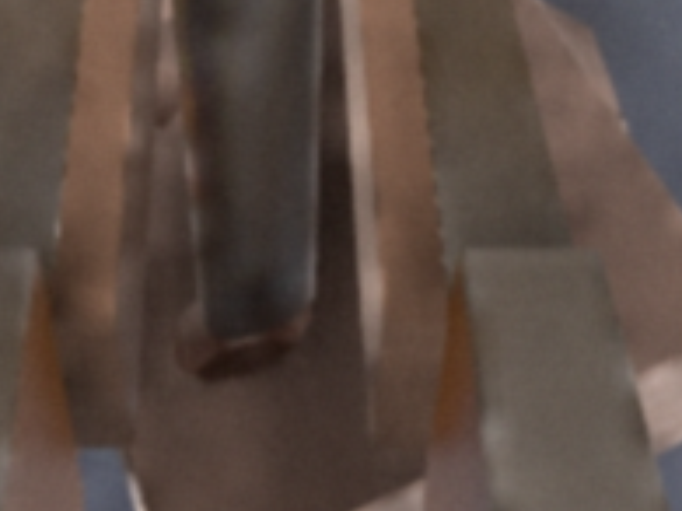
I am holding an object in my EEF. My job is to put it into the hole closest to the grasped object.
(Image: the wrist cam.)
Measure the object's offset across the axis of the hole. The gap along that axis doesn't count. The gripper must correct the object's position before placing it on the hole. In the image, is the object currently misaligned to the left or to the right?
To the right
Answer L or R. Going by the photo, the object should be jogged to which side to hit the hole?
L
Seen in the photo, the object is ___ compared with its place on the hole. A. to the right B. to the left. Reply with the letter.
A
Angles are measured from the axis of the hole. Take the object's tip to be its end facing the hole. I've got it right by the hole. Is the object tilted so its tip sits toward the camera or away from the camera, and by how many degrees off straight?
Tip toward the camera, 11°
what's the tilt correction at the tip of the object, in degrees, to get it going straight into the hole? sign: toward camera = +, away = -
-11°
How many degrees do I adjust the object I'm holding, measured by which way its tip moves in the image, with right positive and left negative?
3°
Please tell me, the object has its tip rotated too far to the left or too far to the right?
Too far to the left.
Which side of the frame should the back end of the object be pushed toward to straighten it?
Left
